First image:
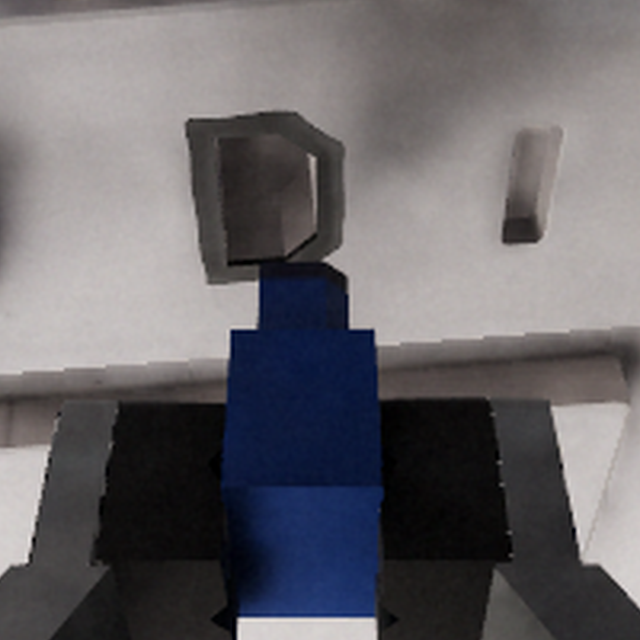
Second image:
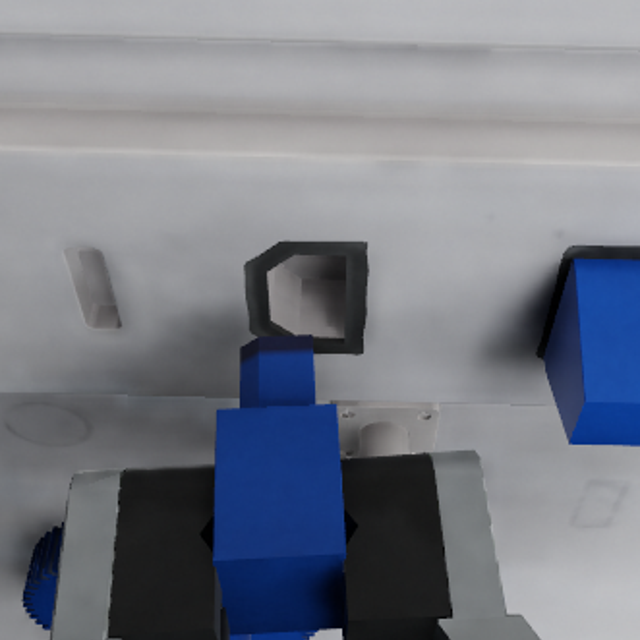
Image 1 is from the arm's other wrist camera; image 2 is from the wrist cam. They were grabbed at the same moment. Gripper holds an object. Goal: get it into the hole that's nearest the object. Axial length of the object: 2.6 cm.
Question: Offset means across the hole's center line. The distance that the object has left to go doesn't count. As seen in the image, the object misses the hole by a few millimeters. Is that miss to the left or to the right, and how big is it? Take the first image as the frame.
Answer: To the right, 2.5 mm

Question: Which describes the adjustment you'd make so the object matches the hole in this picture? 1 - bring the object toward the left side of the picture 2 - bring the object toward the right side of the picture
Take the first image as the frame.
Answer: 1

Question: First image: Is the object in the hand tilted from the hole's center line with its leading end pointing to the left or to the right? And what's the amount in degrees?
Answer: right, 5°

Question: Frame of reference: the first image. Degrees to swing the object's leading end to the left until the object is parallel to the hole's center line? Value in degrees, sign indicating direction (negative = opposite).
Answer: +5

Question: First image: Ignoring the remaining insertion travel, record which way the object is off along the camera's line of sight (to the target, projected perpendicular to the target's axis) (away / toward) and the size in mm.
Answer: Away, 3.1 mm

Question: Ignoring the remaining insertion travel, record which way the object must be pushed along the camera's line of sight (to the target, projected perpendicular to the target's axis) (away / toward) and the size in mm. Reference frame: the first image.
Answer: Toward, 3.1 mm

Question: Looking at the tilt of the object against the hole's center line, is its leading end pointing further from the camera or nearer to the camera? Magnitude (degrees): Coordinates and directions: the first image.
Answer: further, 1°
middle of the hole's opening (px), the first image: x=268, y=203
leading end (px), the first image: x=305, y=320
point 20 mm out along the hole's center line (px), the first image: x=281, y=355
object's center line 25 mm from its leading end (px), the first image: x=304, y=547
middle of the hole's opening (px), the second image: x=306, y=300
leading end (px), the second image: x=278, y=375
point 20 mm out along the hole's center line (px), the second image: x=298, y=438
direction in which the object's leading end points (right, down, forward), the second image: [-0.07, -0.77, 0.64]
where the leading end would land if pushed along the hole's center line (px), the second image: x=285, y=285
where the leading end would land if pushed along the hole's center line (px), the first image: x=295, y=222
